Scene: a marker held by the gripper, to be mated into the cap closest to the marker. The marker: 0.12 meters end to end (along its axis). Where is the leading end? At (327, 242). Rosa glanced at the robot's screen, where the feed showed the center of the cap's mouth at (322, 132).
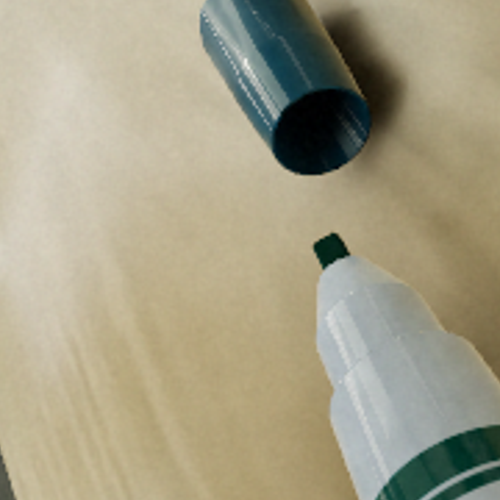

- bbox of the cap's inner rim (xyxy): [273, 89, 368, 173]
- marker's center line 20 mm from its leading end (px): (391, 363)
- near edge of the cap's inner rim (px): (302, 96)
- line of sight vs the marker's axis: 43°
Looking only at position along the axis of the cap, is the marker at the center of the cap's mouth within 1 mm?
no
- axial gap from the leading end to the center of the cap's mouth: 21.3 mm
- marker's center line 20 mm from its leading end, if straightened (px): (393, 363)
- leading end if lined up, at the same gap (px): (381, 228)
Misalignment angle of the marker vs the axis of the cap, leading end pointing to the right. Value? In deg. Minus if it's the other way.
1
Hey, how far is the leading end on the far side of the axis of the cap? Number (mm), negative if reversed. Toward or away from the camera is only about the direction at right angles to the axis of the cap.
-2.4
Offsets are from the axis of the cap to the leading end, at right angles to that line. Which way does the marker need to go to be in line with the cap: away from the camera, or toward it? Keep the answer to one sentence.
It needs to go away from the camera.
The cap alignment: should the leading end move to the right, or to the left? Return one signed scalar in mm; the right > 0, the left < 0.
6.0
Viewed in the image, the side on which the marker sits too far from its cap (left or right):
Left
